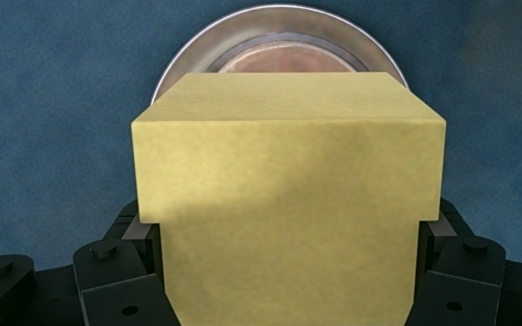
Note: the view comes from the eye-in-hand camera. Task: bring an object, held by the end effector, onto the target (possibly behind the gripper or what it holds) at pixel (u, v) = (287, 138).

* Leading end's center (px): x=287, y=169
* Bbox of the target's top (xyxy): [181, 30, 394, 243]
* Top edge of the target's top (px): x=287, y=30
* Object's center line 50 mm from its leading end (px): x=289, y=228
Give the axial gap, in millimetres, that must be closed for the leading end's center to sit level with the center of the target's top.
Unclear when looking along the axis: probably 8 to 30 mm. A side view would help.
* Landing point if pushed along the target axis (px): x=287, y=165
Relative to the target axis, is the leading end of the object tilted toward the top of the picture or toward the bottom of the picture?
Up
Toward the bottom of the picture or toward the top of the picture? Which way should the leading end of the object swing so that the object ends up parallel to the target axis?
Down
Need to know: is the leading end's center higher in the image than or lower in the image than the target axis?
Lower
